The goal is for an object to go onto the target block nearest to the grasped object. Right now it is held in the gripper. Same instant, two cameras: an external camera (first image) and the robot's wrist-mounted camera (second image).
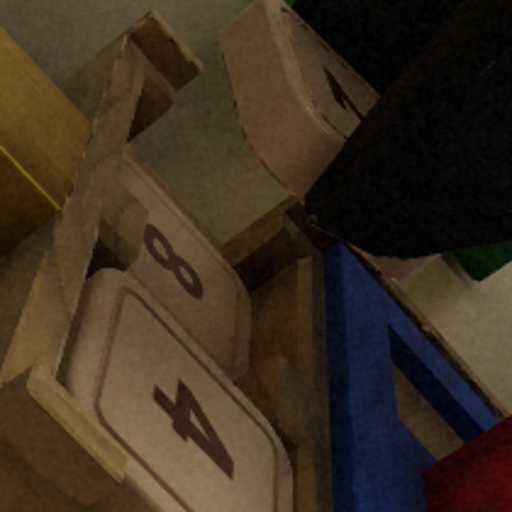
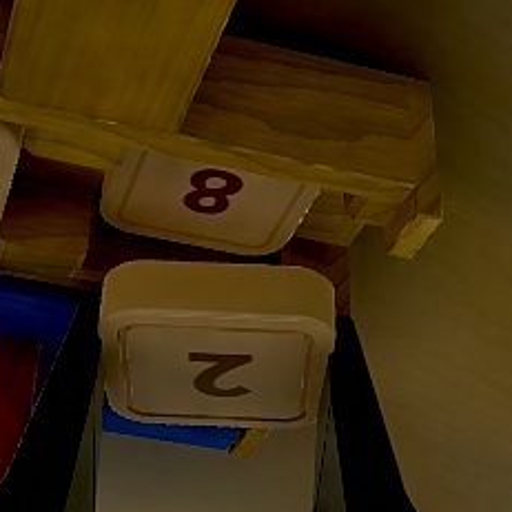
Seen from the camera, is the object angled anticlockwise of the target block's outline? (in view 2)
Yes

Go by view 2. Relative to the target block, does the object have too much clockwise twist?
No.

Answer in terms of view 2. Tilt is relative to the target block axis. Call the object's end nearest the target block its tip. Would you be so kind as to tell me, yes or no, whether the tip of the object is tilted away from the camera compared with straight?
Yes

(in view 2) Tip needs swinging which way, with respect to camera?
Toward the camera.

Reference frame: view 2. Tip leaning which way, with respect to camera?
Away from the camera.

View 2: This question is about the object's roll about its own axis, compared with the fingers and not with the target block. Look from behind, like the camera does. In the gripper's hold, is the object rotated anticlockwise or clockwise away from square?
It's rotated anticlockwise by 2 degrees.

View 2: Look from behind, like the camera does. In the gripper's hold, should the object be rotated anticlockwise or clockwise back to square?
It should be rotated clockwise by 2 degrees.

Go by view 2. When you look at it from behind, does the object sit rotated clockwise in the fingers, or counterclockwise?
counterclockwise

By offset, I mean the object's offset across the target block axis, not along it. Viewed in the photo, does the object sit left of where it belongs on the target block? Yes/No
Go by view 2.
No
